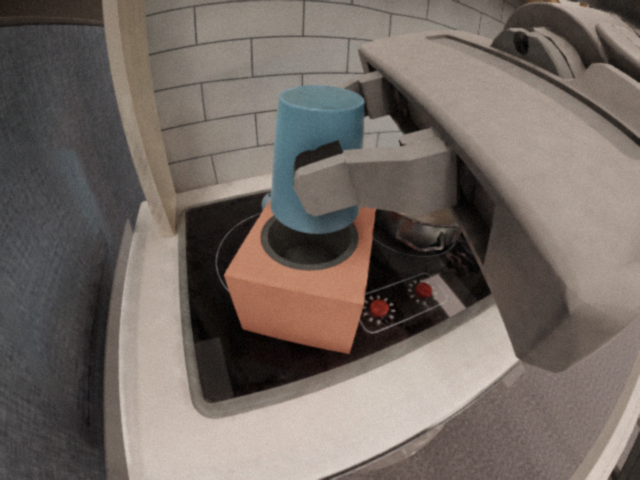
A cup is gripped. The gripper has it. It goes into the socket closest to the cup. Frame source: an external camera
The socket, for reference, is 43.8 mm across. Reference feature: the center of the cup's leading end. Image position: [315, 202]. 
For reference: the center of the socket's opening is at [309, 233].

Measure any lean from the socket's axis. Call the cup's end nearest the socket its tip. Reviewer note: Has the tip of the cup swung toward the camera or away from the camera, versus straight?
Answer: The tip has swung 5° away from the camera.

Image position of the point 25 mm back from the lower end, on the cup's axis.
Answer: [317, 156]

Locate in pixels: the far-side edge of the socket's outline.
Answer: [310, 209]

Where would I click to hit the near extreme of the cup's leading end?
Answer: [314, 234]

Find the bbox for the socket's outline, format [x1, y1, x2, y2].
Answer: [267, 209, 351, 264]

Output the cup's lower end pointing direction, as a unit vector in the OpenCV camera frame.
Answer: [-0.06, 0.68, 0.73]

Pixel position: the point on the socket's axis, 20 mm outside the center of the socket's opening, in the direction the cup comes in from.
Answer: [309, 201]

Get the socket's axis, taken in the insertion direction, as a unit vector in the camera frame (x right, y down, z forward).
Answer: [-0.04, 0.74, 0.67]

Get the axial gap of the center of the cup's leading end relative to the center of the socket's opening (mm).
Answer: 19.8

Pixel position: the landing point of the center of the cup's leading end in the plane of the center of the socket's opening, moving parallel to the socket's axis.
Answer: [314, 233]

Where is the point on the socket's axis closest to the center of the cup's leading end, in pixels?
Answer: [309, 202]
